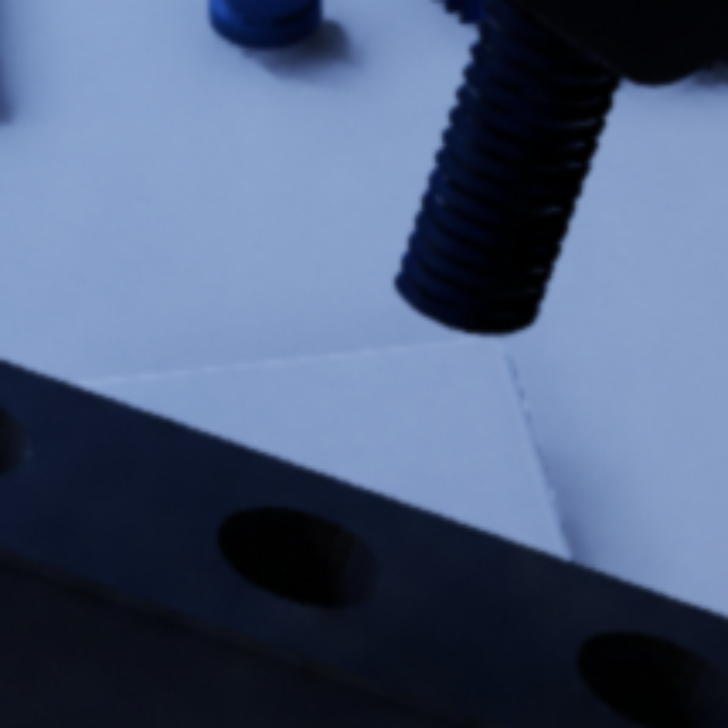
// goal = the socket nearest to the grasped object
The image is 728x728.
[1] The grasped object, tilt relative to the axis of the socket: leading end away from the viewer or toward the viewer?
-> away

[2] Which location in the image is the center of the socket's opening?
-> (301, 556)

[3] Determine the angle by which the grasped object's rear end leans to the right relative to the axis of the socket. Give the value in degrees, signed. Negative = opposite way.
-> 0

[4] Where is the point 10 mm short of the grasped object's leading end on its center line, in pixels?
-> (520, 139)

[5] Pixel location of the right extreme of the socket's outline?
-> (384, 584)

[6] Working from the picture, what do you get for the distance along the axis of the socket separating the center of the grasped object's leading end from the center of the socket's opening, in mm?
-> 19.4

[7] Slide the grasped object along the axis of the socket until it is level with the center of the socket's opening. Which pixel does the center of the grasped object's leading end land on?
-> (364, 589)

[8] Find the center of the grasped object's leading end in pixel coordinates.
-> (465, 299)

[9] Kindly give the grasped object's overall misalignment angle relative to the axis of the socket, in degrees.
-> 3
